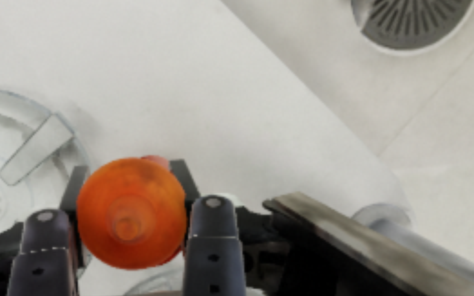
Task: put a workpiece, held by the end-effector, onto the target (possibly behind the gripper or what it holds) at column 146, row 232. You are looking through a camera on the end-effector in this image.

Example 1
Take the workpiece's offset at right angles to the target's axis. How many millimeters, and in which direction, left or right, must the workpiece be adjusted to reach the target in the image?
4.7 mm, right

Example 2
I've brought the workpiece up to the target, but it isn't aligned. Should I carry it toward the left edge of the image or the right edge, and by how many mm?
The right edge, 4.7 mm

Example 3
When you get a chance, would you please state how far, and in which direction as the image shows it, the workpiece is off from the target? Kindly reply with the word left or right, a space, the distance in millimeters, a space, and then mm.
left 4.7 mm

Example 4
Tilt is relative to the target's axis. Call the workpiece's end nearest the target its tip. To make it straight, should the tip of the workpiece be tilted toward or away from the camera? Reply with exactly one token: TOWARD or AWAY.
TOWARD

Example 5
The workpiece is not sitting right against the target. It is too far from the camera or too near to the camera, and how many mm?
Too near to the camera, by 16.5 mm.

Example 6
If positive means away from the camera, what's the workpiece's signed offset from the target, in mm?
-16.5 mm

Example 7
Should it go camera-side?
No.
